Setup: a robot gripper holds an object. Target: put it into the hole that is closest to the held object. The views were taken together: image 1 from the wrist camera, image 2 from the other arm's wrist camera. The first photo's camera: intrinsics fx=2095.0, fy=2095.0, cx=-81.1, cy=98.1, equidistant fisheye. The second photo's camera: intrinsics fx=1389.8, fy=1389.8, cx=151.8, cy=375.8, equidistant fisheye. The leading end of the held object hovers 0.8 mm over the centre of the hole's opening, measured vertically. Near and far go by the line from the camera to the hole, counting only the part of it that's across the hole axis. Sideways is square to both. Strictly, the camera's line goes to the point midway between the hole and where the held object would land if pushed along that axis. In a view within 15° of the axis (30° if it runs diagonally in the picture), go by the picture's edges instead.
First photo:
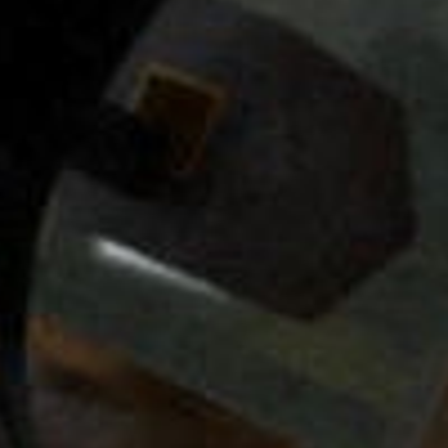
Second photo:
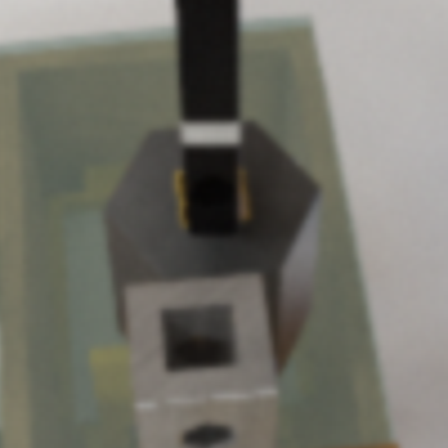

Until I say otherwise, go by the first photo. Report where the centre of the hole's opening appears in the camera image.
(168, 121)
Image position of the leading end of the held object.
(143, 161)
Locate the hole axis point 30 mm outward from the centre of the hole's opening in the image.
(47, 57)
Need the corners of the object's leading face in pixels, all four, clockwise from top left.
(135, 120), (182, 147), (150, 203), (104, 175)
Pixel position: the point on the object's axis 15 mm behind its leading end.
(84, 131)
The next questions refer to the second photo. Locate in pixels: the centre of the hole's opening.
(212, 196)
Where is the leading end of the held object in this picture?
(213, 220)
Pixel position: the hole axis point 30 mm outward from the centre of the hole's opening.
(209, 82)
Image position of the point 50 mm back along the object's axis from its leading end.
(208, 15)
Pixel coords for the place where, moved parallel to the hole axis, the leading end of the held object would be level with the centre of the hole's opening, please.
(213, 223)
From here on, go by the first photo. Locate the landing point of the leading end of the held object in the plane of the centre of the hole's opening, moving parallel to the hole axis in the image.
(146, 163)
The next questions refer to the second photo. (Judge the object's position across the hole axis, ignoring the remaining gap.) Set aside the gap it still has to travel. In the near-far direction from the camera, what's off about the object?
It's too near the camera.
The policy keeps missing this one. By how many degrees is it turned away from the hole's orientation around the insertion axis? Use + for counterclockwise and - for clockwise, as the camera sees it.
-6°
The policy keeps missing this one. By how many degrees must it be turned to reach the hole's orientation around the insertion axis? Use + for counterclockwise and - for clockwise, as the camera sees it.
6°
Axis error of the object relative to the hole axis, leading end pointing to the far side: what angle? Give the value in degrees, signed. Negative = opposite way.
-1
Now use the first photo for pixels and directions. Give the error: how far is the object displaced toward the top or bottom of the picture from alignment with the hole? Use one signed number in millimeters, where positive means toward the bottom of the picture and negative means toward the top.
+5.9 mm
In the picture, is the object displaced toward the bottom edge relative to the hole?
Yes
